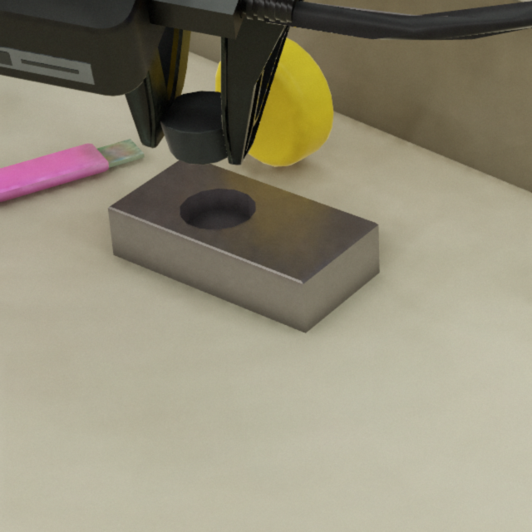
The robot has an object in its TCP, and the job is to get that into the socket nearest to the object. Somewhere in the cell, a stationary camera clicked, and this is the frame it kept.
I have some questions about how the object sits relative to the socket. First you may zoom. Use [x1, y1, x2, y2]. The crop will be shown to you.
[100, 70, 330, 300]
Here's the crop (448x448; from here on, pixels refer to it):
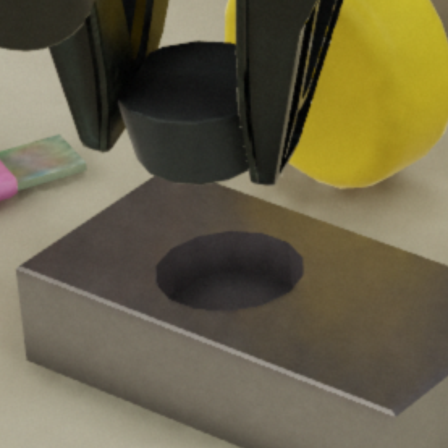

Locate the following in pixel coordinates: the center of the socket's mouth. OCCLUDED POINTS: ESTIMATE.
(229, 270)

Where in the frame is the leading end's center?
(202, 153)

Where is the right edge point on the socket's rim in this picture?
(304, 264)

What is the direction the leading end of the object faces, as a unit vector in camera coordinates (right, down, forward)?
[0.06, 0.82, 0.57]

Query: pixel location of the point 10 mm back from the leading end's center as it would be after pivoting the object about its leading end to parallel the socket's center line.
(197, 91)

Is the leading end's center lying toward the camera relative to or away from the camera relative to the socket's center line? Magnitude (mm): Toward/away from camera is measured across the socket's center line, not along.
Toward, 4.1 mm

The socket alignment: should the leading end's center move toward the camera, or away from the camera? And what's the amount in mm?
Away, 4.1 mm

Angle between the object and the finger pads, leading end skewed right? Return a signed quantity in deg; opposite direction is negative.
6

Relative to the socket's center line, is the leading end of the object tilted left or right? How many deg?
Right, 1°

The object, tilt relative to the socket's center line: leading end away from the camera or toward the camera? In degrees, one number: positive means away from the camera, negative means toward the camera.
1
